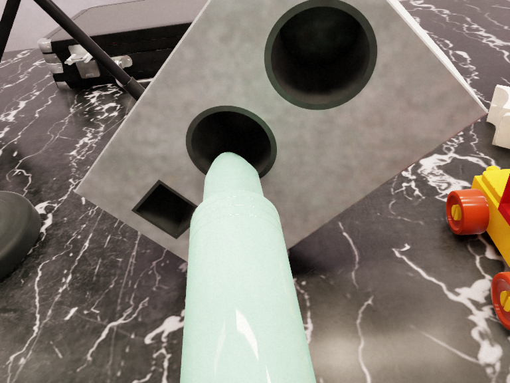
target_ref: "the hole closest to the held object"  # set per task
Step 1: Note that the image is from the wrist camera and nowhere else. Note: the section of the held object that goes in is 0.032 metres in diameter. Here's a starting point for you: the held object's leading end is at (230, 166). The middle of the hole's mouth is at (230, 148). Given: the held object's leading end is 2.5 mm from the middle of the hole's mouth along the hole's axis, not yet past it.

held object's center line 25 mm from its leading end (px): (233, 204)
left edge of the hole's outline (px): (192, 135)
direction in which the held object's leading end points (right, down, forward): [-0.09, -0.63, 0.77]
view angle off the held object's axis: 35.2 degrees
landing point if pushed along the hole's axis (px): (231, 163)
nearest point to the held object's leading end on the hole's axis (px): (229, 151)
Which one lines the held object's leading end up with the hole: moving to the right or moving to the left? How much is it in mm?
left, 2.4 mm
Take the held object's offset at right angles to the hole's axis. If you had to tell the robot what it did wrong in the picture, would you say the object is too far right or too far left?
I'd say it's too far right.
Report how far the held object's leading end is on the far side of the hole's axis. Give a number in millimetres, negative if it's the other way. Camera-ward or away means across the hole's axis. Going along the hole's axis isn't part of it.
7.5
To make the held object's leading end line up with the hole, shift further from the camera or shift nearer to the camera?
nearer
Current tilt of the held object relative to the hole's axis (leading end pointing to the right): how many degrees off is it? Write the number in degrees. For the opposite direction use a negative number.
-12.3
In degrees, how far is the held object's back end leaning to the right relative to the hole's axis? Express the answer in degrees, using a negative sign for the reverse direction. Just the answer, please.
12.3
